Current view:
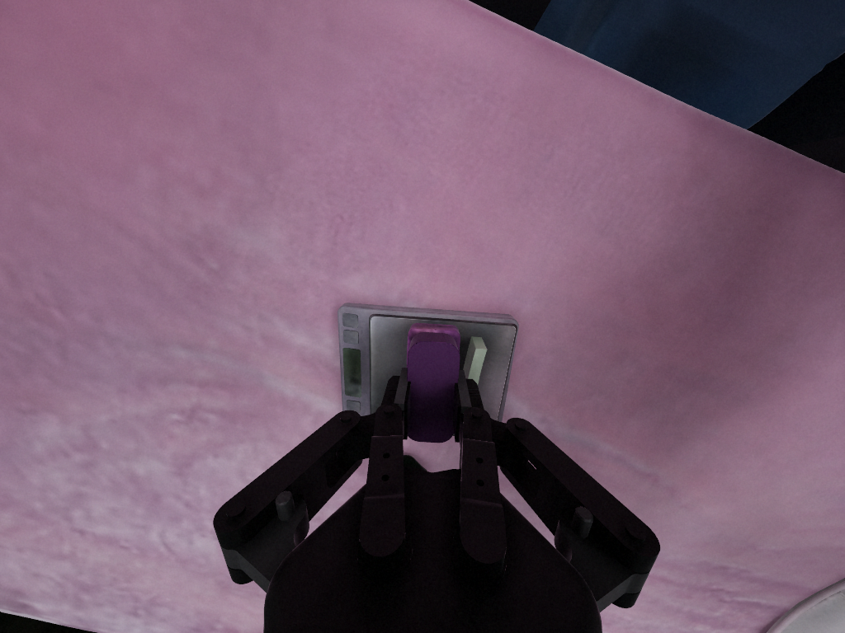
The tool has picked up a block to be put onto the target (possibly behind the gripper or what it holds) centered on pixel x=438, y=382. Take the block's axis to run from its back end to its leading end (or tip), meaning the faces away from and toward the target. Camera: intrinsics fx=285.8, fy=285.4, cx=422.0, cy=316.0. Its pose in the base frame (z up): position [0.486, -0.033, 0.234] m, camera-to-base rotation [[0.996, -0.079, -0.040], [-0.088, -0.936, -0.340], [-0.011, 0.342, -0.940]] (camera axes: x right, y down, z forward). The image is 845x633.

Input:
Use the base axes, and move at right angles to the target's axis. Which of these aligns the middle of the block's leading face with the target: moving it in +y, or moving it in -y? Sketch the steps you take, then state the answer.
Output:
Move right ≈ 3.9 mm, along [1.00, -0.02, 0.00]
Move away from the camera ≈ 16.6 mm, along [-0.02, -1.00, 0.00]
y: 3.9 × -0.02 + 16.6 × -1.0 = -16.7 mm
=> -y

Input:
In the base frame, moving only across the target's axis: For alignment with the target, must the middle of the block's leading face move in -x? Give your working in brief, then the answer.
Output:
Move right ≈ 3.9 mm, along [1.00, -0.02, 0.00]
Move away from the camera ≈ 16.6 mm, along [-0.02, -1.00, 0.00]
x: 3.9 × 1.0 + 16.6 × -0.02 = 3.6 mm
=> no

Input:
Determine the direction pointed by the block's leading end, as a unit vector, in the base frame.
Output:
[0.00, -0.16, -0.99]

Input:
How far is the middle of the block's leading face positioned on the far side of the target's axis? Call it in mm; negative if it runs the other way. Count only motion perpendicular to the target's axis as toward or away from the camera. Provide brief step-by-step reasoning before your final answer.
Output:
Leading end at [432, 367], target at [438, 382]
Gap along the axis ≈ 7.8 mm
Pushed straight on, it lands at [431, 362]
Its miss has a component of 19.9 px toward the camera
Scale that way ≈ 1.2 px/mm
Offset = 19.9 / 1.2 = 16.6 mm
=> -16.6

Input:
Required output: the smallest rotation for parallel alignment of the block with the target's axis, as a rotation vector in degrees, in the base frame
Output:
[9, 0, 0]

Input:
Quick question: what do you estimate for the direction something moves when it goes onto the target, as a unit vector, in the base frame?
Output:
[0.00, 0.00, -1.00]

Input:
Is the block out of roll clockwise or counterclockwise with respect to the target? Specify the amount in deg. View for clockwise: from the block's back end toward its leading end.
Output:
1° counterclockwise

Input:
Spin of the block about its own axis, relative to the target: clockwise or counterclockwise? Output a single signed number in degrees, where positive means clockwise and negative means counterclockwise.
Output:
-1

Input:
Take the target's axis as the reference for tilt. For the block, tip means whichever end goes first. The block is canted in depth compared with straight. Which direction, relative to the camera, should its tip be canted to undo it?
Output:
Toward the camera
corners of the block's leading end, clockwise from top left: [410, 322], [458, 324], [452, 411], [407, 408]
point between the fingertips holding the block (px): [432, 388]
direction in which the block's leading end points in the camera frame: [0.03, -0.18, 0.98]
